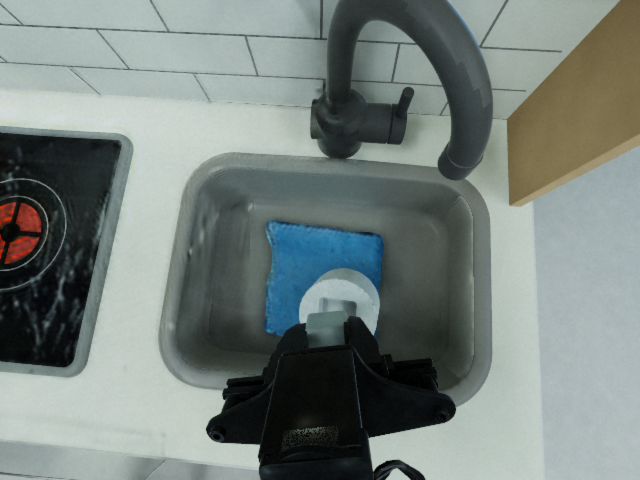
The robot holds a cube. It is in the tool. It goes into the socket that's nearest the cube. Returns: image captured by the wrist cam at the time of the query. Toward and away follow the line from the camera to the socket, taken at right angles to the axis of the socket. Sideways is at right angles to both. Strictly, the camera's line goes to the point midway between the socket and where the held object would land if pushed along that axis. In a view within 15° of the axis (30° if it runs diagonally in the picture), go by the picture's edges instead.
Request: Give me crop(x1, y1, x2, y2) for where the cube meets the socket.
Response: crop(290, 260, 390, 360)
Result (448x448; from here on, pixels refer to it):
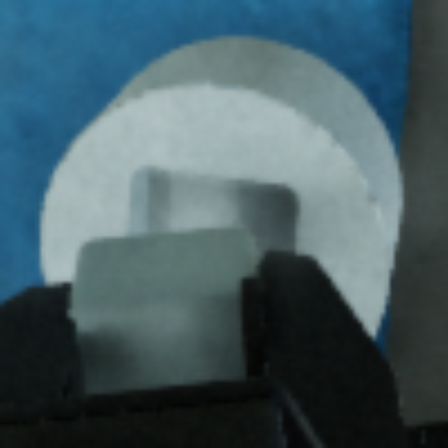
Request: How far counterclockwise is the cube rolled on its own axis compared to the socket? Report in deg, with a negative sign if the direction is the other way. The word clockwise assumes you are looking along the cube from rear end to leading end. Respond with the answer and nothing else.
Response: 10
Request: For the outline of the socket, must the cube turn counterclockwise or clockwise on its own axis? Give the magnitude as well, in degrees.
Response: clockwise, 10°
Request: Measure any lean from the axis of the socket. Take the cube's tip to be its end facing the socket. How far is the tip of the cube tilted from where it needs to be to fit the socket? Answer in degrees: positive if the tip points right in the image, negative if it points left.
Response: -11°
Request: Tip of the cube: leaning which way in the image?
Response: Left
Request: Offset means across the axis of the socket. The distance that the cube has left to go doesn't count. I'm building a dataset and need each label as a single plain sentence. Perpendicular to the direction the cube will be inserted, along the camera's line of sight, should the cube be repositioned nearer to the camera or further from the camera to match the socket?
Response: It should be repositioned further from the camera.
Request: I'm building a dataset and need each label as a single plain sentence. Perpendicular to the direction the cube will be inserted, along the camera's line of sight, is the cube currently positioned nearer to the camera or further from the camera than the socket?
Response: It is positioned nearer to the camera.
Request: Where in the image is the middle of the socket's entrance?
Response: (209, 257)
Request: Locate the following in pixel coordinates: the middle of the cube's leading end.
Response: (174, 309)
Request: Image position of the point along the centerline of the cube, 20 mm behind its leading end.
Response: (172, 380)
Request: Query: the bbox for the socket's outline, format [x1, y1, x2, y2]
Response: [121, 164, 300, 351]
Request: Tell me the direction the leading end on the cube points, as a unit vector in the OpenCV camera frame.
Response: [0.04, -0.18, 0.98]
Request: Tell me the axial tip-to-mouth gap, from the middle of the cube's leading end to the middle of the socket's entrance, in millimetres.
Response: 30.3 mm
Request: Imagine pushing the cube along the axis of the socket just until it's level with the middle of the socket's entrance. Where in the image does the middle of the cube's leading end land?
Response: (213, 235)
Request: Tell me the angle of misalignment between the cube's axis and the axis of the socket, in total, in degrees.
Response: 12°
